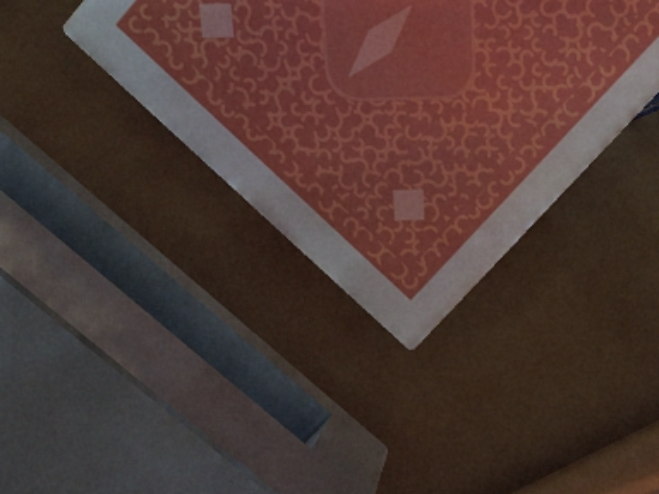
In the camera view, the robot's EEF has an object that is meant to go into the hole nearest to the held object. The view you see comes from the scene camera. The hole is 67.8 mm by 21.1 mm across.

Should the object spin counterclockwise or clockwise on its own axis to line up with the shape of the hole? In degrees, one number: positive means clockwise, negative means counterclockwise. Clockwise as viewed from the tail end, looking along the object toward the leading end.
-3
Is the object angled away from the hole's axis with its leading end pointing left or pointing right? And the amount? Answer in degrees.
0°
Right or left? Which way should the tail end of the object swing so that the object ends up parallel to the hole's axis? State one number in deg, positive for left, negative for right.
0
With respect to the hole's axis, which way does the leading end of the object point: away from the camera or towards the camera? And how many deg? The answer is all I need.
2° away
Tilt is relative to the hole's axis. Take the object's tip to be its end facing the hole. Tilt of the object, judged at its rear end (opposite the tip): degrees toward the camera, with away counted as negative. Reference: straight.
2°
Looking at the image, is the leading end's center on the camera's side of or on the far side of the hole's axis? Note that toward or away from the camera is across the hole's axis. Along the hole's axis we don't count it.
Far side
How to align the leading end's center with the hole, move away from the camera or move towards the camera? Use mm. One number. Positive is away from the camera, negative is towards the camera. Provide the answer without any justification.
-5.7
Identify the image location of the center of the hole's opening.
(147, 283)
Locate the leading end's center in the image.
(260, 198)
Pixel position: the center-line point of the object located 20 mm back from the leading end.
(346, 101)
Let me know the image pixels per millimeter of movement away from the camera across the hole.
2.0
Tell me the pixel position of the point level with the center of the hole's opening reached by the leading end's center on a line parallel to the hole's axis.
(177, 292)
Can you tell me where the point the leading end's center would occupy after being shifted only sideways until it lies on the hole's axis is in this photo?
(234, 184)
